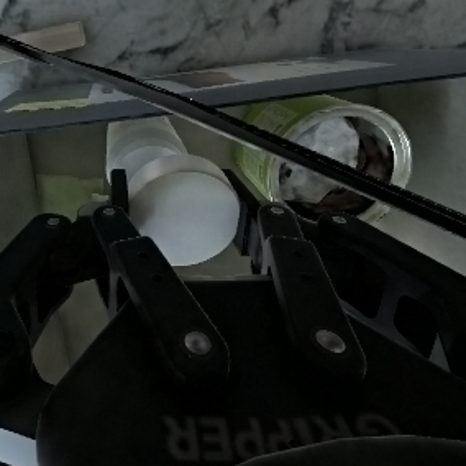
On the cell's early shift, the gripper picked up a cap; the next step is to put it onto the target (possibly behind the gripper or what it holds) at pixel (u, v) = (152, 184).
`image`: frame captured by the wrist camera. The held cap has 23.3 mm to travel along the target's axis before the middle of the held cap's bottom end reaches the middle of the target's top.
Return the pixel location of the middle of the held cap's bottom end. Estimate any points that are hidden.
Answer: (177, 202)
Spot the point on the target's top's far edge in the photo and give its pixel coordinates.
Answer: (163, 218)
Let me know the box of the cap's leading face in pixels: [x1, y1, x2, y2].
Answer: [123, 153, 231, 245]
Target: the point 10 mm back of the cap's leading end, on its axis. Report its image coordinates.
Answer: (181, 216)
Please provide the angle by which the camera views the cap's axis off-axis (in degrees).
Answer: 36°
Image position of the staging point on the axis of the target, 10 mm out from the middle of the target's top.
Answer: (154, 193)
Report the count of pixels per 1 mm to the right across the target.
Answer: 2.0
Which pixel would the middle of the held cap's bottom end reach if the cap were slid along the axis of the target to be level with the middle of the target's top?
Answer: (168, 178)
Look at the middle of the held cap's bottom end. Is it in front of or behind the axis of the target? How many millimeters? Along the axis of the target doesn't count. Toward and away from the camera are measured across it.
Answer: 0 mm
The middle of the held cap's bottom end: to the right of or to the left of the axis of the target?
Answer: Right
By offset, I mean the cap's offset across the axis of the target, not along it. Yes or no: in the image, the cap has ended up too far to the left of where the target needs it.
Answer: No
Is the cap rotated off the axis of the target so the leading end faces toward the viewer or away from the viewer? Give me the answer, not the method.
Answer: Toward
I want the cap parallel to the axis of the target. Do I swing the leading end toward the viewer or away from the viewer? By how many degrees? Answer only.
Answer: Away, 6°
